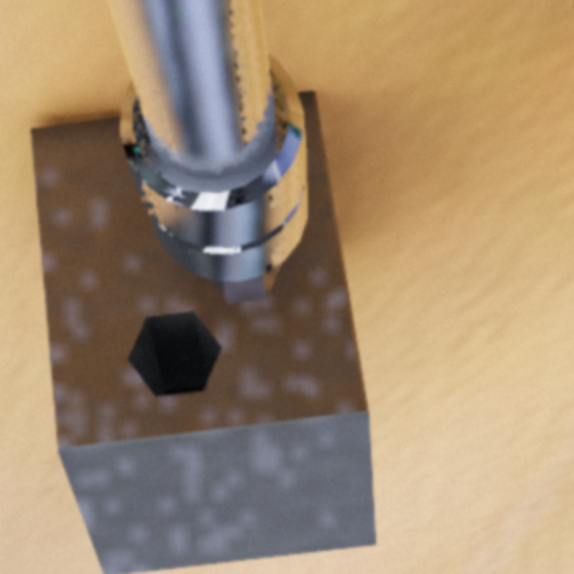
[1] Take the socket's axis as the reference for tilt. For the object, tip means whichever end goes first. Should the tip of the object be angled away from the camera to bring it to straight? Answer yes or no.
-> no
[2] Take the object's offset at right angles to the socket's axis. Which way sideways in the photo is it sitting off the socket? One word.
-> right
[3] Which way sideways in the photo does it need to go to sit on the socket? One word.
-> left
